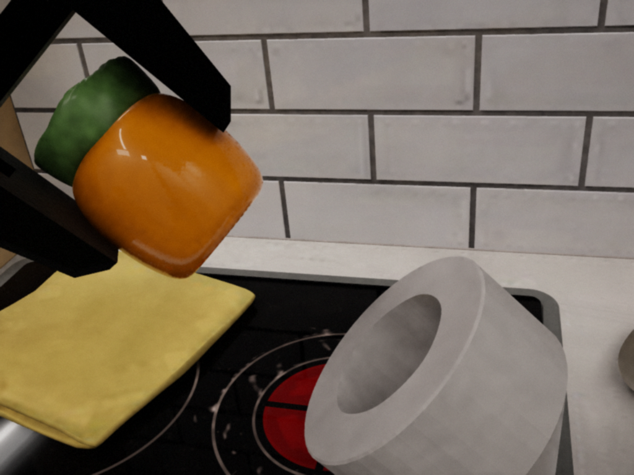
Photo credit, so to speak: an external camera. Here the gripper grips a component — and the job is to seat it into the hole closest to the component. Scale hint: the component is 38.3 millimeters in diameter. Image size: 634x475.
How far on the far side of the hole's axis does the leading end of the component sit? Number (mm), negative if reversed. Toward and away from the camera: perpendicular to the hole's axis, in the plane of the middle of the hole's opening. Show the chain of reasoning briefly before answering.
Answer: Leading end at [227, 235], hole at [386, 352]
Gap along the axis ≈ 56.3 mm
Pushed straight in, it lands at [391, 371]
Its miss has a component of 15.3 px toward the camera
Scale that way ≈ 1.58 px/mm
Offset = 15.3 / 1.58 = 9.7 mm
Final answer: -9.7
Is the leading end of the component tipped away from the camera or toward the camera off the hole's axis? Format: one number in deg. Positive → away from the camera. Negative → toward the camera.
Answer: -8
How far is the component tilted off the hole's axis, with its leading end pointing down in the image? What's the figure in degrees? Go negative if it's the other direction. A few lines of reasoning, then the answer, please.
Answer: Leading end at [227, 235]
30 mm back along its center line: [131, 153]
If it were straight, that would be at [128, 154]
The difference has a component of 2.0 px up in the image
At about 4.24 px/mm, that's 2.0 / 4.24 = 0.5 mm
Its tail end leans asin(0.5 / 30) = 1° that way, so its leading end points down in the image
Final answer: 1
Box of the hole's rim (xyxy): [337, 294, 441, 413]
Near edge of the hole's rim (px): [413, 373]
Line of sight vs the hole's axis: 66°
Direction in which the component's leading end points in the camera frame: [0.75, 0.65, 0.10]
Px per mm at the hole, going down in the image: 3.6
